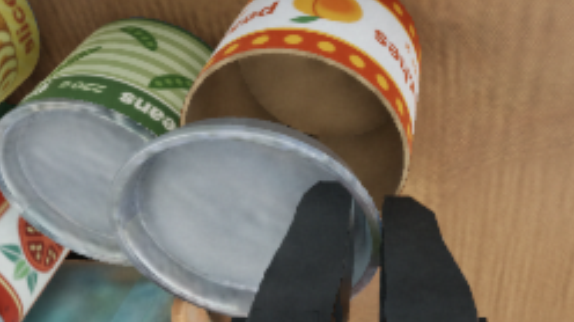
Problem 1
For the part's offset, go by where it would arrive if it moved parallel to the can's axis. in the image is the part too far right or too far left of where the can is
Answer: too far left
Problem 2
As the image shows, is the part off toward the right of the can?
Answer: No
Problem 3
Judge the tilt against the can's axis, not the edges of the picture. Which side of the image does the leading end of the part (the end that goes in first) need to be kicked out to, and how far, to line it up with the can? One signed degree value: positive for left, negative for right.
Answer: -5°
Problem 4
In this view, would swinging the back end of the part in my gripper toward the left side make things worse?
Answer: No
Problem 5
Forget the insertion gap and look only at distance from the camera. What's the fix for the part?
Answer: Move it toward the camera.
